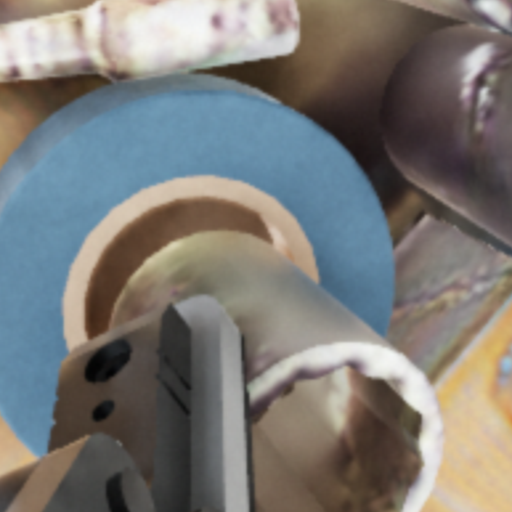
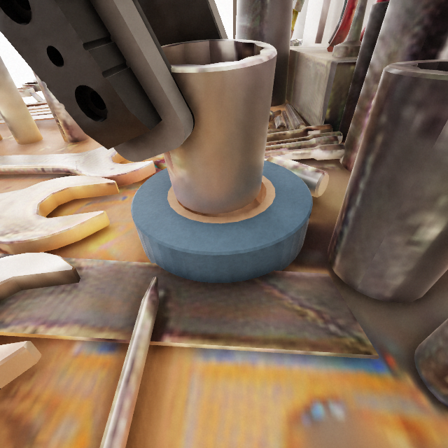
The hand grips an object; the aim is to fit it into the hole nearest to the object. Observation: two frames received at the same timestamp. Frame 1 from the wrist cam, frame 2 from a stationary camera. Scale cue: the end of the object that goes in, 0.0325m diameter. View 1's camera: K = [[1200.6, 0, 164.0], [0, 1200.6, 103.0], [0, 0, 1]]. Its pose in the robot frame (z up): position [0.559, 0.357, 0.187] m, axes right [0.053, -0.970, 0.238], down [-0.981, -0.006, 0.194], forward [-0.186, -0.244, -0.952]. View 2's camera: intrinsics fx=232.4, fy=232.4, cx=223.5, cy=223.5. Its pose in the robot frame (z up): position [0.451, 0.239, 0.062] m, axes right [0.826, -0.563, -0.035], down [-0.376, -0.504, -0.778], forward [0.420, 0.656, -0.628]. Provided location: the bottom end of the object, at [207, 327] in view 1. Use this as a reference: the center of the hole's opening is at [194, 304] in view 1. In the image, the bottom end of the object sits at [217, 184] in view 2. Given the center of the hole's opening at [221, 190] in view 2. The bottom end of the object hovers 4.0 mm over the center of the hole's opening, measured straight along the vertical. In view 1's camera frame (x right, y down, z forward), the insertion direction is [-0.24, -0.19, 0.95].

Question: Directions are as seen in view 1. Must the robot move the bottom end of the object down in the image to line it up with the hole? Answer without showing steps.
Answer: No

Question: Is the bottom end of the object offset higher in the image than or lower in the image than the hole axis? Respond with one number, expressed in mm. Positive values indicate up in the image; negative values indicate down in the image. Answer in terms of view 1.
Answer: -2
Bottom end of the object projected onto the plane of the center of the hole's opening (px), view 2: [217, 193]

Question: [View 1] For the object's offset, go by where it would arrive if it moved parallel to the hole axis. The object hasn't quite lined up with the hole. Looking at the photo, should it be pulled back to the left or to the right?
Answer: It should be pulled back to the left.

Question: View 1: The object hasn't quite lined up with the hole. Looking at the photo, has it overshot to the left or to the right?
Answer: It has overshot to the right.

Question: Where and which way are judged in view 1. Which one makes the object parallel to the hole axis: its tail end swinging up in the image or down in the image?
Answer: Up

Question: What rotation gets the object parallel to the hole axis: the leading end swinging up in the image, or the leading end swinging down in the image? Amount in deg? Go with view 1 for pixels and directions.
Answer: 5° down
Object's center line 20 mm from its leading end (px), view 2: [213, 131]
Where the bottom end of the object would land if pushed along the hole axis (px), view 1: [200, 318]
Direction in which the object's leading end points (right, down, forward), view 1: [-0.33, -0.27, 0.91]

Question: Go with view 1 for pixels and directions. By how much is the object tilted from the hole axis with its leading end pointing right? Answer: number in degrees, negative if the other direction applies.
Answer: -5

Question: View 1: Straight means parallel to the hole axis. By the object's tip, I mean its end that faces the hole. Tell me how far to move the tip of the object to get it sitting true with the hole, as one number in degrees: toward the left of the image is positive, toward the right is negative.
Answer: -5°
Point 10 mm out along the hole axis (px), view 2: [220, 166]
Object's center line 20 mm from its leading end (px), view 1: [259, 391]
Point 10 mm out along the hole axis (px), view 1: [211, 328]

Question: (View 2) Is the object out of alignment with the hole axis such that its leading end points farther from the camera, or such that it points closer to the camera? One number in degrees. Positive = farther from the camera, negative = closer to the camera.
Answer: +7

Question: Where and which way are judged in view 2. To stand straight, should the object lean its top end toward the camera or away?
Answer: away
